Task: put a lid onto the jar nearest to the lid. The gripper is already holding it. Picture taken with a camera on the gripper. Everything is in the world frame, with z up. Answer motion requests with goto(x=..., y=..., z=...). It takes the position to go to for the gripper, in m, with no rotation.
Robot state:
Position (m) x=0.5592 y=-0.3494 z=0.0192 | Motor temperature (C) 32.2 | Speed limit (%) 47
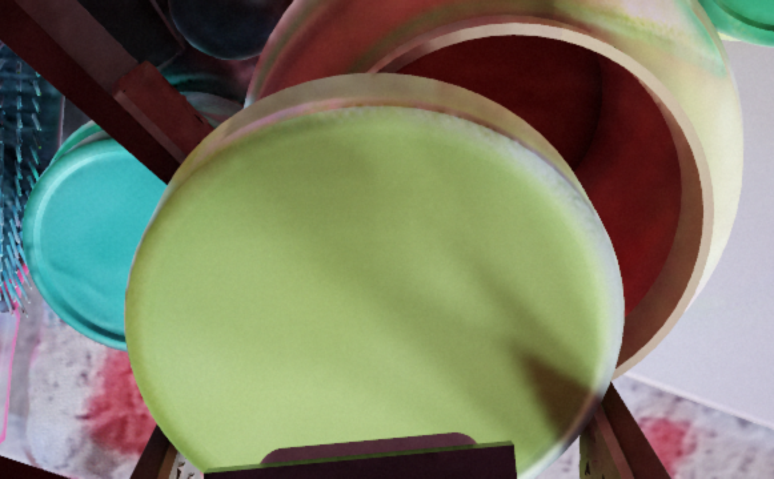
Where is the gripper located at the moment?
x=0.5592 y=-0.3494 z=0.0192
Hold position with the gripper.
goto(x=0.5592, y=-0.3494, z=0.0192)
